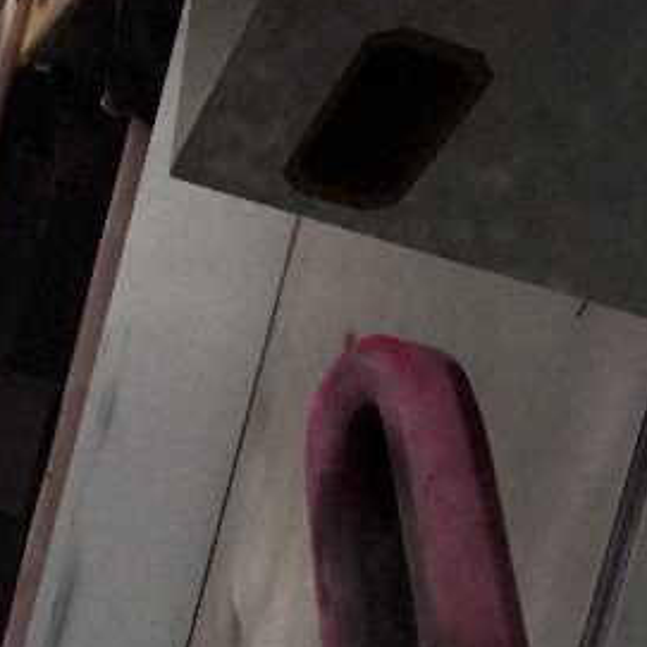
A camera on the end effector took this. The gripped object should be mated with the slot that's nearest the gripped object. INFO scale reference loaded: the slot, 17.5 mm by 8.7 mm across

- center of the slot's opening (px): (383, 126)
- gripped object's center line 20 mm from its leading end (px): (414, 582)
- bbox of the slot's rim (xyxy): [299, 47, 473, 195]
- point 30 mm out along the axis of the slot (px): (364, 461)
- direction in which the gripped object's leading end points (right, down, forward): [-0.11, -0.90, 0.43]
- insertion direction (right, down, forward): [0.08, -0.90, 0.42]
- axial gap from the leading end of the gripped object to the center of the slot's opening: 1.60 cm
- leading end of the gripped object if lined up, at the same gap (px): (373, 296)
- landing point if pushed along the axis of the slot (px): (383, 189)
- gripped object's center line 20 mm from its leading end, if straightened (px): (361, 583)

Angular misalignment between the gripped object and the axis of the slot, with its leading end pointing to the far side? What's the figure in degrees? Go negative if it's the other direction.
0.1

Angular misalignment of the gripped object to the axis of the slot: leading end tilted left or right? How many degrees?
left, 11.1°

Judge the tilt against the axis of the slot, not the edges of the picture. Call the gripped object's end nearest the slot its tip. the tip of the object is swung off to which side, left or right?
left

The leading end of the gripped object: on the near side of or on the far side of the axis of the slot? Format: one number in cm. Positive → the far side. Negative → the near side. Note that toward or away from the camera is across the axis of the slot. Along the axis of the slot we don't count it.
0.78

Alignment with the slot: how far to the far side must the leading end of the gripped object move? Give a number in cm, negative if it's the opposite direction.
-0.78

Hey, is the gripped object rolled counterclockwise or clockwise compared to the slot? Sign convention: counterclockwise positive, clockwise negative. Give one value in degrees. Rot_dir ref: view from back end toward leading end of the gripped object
-9.6
